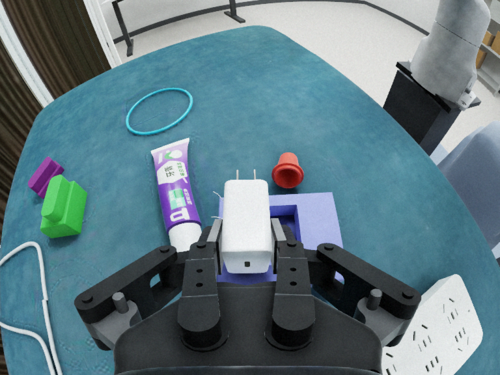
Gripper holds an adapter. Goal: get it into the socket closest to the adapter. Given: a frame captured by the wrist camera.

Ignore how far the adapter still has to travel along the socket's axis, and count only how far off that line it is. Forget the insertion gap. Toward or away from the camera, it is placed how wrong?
Too much toward the camera
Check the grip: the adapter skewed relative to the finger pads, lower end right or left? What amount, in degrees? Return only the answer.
0°
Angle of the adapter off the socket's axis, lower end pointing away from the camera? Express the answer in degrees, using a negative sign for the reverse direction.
-5
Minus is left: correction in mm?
28 mm
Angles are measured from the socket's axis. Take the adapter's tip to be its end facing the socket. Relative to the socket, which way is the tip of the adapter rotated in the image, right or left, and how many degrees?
Left, 3 degrees
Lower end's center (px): (247, 242)
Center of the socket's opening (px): (281, 233)
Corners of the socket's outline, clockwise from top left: (261, 206), (296, 204), (303, 262), (264, 265)
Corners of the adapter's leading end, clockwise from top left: (231, 215), (262, 215), (265, 273), (230, 273)
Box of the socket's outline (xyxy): [261, 204, 303, 265]
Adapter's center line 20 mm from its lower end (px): (246, 232)
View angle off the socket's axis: 20°
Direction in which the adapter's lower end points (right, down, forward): [0.00, 0.59, 0.81]
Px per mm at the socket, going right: 1.2
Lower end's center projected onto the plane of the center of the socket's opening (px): (247, 244)
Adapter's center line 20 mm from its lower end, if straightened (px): (245, 234)
